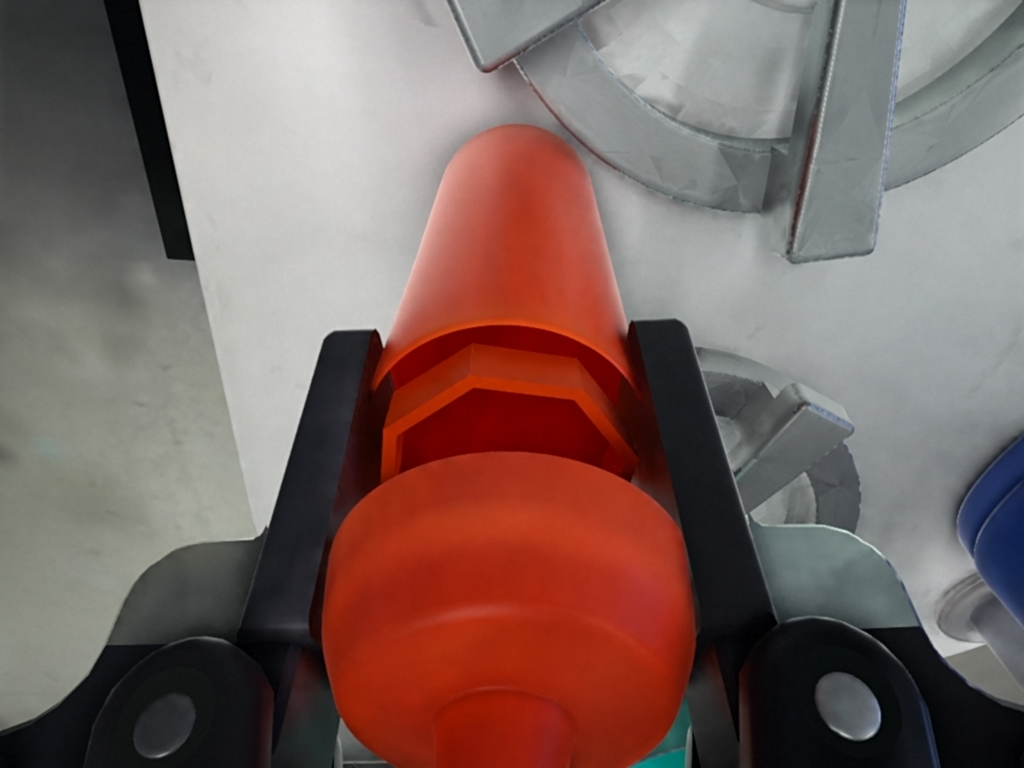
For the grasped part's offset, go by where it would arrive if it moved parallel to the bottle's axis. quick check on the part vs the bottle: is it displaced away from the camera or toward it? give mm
away from the camera, 3.6 mm

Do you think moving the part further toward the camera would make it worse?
No
